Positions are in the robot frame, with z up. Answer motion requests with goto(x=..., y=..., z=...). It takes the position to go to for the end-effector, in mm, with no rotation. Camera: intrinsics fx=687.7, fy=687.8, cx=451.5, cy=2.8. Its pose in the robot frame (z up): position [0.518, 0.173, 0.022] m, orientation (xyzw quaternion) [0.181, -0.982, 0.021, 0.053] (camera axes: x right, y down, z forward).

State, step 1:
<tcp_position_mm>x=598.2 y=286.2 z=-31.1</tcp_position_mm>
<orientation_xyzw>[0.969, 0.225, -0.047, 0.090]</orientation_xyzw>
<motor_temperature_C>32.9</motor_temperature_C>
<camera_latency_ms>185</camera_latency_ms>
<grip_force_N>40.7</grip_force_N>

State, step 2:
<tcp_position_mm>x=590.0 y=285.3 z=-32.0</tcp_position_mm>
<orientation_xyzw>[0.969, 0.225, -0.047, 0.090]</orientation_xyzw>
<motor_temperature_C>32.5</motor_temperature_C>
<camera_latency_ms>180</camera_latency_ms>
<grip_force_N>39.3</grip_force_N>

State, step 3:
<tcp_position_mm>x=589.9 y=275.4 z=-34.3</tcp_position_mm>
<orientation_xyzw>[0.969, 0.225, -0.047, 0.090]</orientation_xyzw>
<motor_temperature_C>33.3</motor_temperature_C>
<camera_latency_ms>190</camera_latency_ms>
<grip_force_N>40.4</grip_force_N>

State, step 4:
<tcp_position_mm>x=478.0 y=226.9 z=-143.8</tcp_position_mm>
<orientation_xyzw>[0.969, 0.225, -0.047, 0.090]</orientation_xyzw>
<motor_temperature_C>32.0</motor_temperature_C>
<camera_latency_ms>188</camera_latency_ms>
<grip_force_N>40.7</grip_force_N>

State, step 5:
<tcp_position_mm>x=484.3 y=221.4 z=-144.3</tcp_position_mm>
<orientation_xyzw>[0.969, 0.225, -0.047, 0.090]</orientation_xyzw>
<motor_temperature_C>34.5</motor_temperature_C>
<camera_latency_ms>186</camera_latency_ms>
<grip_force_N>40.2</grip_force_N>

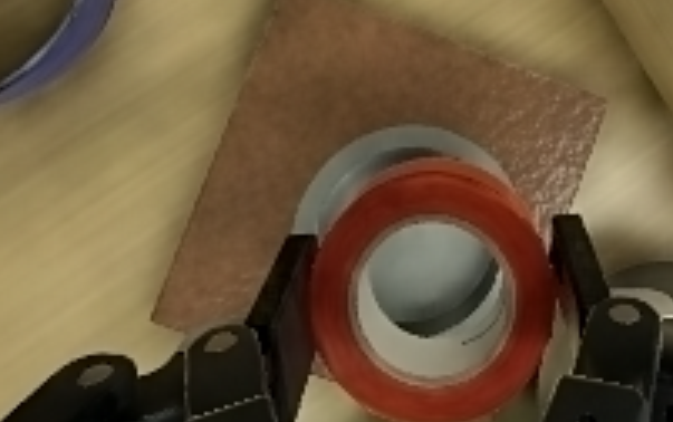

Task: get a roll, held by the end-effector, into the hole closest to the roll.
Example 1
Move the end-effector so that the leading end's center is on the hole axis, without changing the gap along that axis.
goto(x=487.1, y=226.4, z=-144.3)

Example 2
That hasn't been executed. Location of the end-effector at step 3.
x=589.9 y=275.4 z=-34.3
